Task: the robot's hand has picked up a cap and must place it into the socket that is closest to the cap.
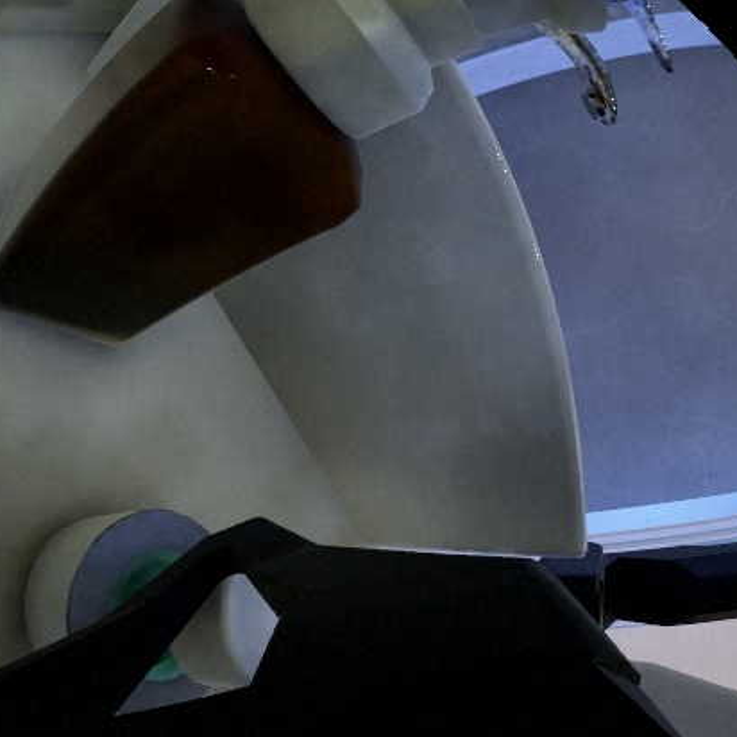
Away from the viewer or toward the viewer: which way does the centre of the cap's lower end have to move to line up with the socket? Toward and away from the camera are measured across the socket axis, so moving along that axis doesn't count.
Away
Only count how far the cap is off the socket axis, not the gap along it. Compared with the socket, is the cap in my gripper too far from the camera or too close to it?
It's too close to the camera.
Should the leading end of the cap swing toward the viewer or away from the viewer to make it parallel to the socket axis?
Away
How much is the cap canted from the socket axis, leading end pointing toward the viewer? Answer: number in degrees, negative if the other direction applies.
6
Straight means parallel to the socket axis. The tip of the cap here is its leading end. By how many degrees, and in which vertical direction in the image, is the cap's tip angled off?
9° down
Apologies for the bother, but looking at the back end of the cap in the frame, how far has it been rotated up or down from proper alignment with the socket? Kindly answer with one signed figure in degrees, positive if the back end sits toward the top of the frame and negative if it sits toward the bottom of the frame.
+9°
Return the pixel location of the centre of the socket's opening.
(165, 616)
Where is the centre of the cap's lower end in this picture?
(211, 618)
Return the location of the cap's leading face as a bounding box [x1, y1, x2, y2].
[163, 552, 249, 685]
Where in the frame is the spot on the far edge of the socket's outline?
(208, 622)
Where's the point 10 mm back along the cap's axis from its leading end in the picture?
(248, 615)
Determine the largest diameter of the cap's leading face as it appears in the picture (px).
134
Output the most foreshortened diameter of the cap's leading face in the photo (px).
86
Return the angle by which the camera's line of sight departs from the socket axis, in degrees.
38
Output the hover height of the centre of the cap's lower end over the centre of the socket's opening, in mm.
25
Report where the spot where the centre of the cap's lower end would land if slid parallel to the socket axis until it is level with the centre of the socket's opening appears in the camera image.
(146, 609)
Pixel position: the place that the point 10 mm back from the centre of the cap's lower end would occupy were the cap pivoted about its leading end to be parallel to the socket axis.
(244, 622)
